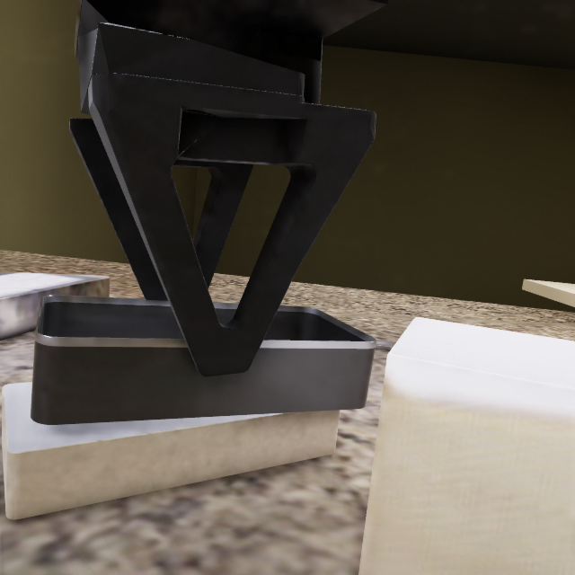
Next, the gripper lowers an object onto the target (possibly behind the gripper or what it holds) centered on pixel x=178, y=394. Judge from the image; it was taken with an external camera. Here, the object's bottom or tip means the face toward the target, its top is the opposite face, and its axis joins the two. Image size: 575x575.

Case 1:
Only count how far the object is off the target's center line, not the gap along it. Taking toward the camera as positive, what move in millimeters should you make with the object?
2.9 mm
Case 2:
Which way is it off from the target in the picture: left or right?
Right
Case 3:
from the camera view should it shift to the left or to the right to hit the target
to the left
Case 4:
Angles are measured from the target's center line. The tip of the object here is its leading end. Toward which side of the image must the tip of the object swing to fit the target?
Right
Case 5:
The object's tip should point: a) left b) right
b
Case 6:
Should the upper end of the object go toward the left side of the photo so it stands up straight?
Yes
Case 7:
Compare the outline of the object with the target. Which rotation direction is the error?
Clockwise
